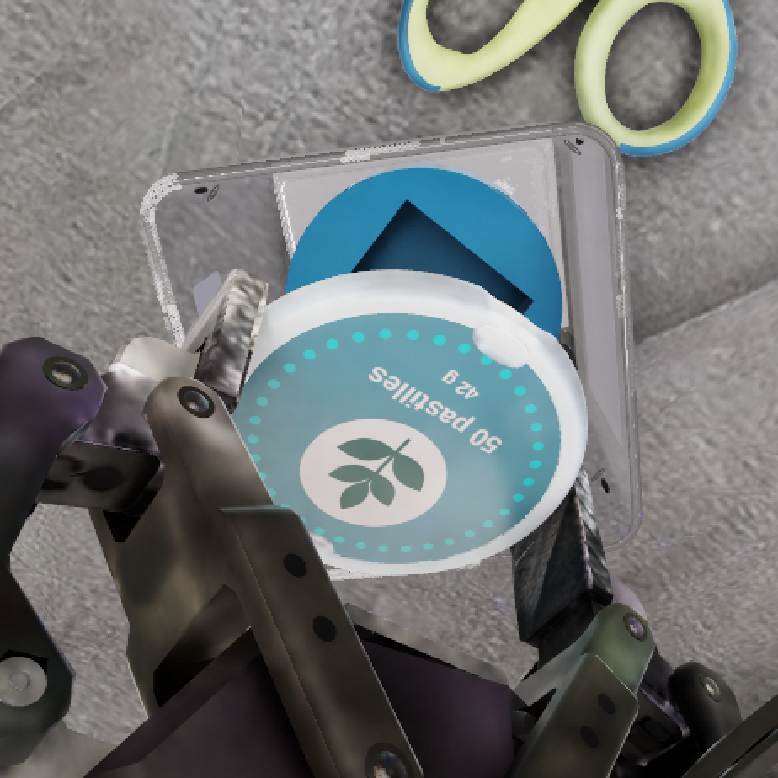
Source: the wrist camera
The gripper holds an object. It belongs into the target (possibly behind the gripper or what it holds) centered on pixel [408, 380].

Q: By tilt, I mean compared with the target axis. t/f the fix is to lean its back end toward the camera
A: true
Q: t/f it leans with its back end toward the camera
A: false
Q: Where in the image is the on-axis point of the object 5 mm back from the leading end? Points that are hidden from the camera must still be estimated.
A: (396, 451)
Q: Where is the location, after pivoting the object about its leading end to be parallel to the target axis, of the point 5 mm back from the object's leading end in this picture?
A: (394, 445)
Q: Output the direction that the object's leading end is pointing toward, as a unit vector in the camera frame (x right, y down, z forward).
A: [-0.03, -0.63, 0.78]
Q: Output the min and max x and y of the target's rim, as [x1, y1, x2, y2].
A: [145, 128, 635, 579]
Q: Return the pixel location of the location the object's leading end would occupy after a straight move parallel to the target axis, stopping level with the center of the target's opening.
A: (405, 401)
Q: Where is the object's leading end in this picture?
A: (397, 435)
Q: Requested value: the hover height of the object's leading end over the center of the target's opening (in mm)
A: 17.9 mm
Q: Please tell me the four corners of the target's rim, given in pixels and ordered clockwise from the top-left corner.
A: (145, 188), (611, 128), (635, 545), (247, 579)
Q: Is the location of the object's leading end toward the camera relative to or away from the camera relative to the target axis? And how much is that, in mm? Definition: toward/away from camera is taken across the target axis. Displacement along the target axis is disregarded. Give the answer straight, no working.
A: away, 5.2 mm
